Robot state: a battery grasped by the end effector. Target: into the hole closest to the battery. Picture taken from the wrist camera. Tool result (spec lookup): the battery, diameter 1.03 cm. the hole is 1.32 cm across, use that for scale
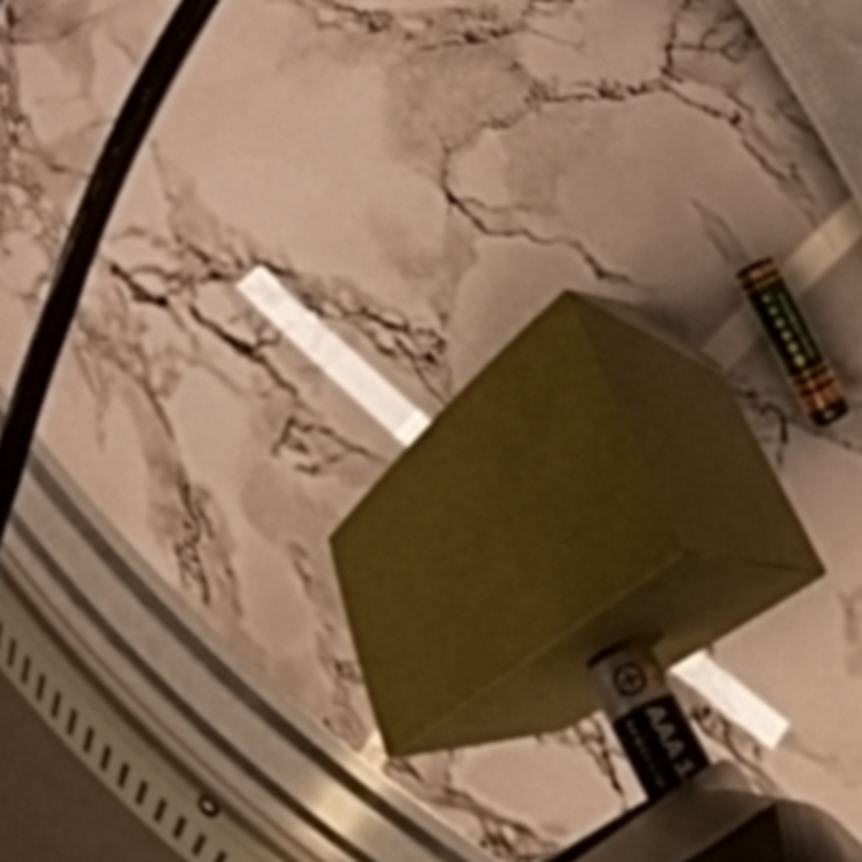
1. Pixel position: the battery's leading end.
(615, 655)

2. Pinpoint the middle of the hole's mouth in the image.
(625, 650)

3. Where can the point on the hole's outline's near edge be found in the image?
(621, 640)

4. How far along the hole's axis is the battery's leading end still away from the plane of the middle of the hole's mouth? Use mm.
2.4 mm

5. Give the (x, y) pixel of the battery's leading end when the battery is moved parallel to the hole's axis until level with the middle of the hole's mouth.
(609, 640)

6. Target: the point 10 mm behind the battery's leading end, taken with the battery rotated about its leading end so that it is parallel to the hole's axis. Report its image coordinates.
(643, 719)

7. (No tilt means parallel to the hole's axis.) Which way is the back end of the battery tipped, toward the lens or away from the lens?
Toward the lens

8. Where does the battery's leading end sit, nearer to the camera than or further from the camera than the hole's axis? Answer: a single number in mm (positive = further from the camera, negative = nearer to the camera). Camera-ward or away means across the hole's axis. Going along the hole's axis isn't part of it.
-9.2

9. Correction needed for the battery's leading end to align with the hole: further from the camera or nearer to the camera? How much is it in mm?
further, 9.2 mm

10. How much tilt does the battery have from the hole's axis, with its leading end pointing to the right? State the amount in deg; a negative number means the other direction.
-4

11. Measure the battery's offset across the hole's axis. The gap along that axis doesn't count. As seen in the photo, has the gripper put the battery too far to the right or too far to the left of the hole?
It has put it too far to the left.
